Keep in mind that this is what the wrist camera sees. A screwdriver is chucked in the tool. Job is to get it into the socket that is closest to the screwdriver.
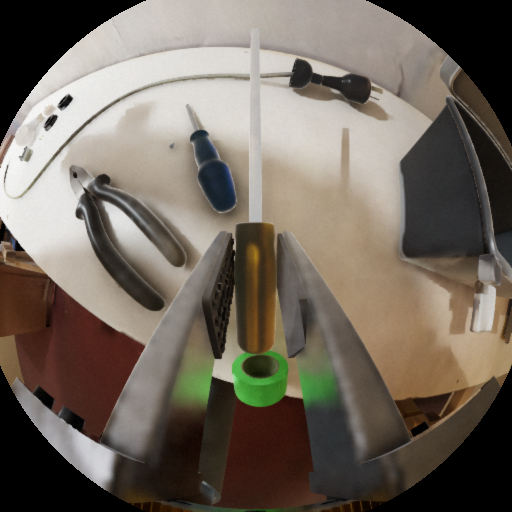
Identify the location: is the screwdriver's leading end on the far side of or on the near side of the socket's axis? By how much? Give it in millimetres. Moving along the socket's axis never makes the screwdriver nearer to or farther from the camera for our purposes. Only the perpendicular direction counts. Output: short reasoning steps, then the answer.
Leading end at (255, 347), socket at (260, 365)
Gap along the axis ≈ 16.8 mm
Pushed straight in, it lands at (256, 369)
Its miss has a component of 3.3 px to the near side
Scale that way ≈ 1.08 px/mm
Offset = 3.3 / 1.08 = 3.1 mm
Answer: 3.1 mm to the near side
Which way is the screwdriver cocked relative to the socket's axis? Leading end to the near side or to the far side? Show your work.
If it were straight, the screwdriver would be seen about 54° from end-on
It's seen about 55° from end-on
Its back end leans 55 - 54 = 1° to the far side, so its leading end points to the near side
Answer: Near side
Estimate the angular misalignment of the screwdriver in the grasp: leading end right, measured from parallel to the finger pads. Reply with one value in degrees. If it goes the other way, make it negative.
0
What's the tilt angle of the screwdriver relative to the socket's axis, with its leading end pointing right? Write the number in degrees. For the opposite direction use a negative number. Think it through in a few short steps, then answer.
Leading end at (255, 347)
50 mm back along its center line: (255, 255)
If it were straight, that would be at (252, 255)
The difference has a component of 2.4 px right
At about 2.17 px/mm, that's 2.4 / 2.17 = 1.1 mm
Its back end leans asin(1.1 / 50) = 1° that way, so its leading end points left
Answer: -1
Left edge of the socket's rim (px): (242, 366)
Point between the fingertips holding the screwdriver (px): (255, 256)
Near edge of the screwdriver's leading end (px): (256, 356)
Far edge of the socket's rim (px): (259, 355)
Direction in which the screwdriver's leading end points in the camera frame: [0.01, 0.99, 0.13]
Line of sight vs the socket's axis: 48 degrees
